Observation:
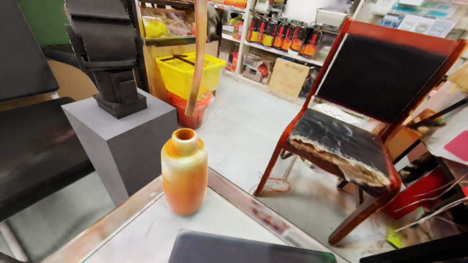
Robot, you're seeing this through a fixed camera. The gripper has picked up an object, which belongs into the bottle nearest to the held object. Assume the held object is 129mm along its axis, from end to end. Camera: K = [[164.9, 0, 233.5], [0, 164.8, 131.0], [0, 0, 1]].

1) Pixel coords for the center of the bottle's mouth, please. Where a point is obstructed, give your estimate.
(184, 134)
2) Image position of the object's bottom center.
(189, 115)
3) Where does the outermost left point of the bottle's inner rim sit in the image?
(175, 134)
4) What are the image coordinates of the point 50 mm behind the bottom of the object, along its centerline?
(195, 54)
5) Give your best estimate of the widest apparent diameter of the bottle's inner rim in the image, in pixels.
18 px
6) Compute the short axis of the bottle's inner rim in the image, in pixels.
11 px
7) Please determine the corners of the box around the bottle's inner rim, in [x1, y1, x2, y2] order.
[175, 129, 193, 140]
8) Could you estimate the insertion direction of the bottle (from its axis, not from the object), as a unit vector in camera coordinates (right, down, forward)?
[-0.16, 0.78, 0.61]
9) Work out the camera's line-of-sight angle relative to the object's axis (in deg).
47°
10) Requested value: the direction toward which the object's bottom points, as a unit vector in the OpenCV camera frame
[-0.27, 0.65, 0.71]
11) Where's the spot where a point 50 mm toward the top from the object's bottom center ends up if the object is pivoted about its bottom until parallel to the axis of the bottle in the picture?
(189, 48)
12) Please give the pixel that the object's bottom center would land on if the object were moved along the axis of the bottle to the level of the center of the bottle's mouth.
(189, 131)
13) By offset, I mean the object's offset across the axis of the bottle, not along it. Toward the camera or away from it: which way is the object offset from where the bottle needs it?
Away
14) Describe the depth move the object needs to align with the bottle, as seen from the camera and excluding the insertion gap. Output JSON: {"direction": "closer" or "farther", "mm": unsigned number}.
{"direction": "closer", "mm": 4}
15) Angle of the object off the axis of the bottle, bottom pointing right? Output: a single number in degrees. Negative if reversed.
-4
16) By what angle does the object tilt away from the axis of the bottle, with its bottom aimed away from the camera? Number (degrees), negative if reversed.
10
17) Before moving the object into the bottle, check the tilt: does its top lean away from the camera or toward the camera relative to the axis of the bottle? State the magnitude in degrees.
toward, 10°
